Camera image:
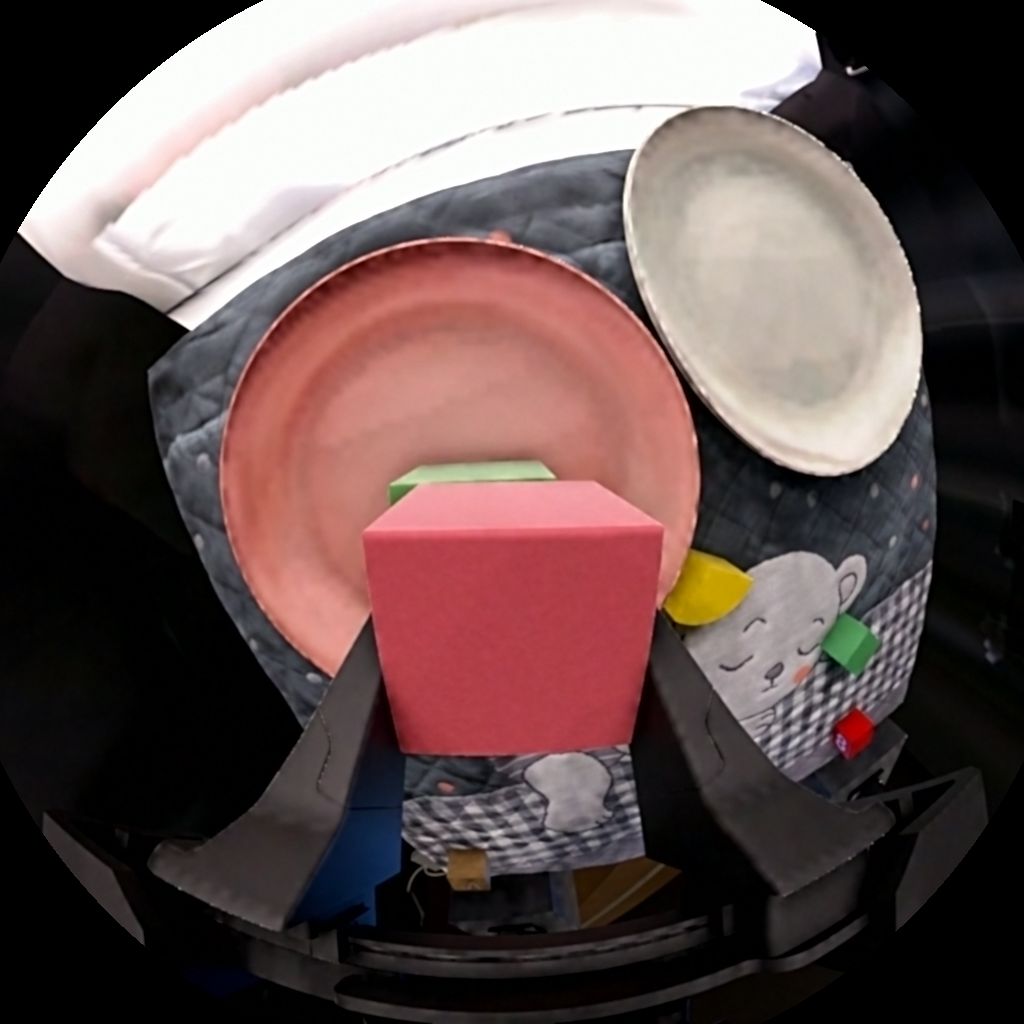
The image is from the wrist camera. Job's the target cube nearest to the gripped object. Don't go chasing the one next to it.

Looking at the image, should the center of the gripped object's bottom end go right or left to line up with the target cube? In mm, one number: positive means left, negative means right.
10
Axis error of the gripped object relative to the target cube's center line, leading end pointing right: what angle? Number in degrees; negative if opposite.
0
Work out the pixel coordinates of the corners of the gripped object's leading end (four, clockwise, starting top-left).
[418, 483], [594, 480], [586, 634], [431, 638]
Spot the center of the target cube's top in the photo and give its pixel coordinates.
[475, 563]
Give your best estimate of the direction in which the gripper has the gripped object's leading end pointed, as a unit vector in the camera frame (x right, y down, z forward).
[-0.04, -0.23, 0.97]
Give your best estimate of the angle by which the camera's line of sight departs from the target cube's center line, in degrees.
21 deg
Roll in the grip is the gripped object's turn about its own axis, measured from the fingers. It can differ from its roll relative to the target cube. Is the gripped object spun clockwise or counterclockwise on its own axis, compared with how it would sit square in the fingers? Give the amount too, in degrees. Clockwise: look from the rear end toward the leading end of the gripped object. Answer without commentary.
Clockwise, 1 deg
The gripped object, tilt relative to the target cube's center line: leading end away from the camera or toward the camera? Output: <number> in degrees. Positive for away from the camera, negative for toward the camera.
0
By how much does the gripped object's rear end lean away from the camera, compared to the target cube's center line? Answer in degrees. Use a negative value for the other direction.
0
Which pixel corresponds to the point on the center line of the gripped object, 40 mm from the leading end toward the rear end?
[514, 636]
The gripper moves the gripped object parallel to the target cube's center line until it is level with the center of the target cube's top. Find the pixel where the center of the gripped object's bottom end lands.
[508, 562]
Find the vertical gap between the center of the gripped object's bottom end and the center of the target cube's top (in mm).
3 mm
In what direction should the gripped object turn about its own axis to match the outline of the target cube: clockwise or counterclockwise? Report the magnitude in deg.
Counterclockwise, 1 deg
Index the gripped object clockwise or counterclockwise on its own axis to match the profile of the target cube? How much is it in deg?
Counterclockwise, 1 deg
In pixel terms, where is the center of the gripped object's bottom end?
[508, 565]
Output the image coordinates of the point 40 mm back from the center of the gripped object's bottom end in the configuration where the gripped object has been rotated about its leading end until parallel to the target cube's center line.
[512, 638]
